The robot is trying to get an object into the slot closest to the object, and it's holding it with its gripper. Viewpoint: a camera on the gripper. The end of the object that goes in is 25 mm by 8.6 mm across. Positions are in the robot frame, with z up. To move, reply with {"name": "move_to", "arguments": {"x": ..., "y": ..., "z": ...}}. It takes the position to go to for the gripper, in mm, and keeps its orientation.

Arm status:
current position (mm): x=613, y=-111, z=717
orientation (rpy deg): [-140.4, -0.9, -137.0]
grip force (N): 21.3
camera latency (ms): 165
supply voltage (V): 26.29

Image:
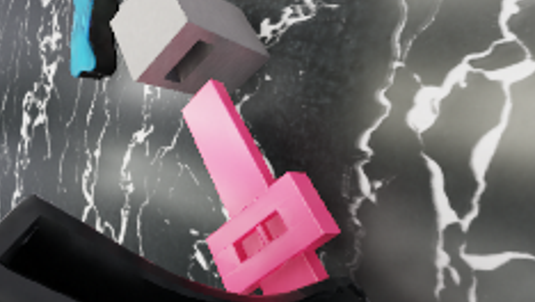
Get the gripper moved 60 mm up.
{"name": "move_to", "arguments": {"x": 613, "y": -111, "z": 777}}
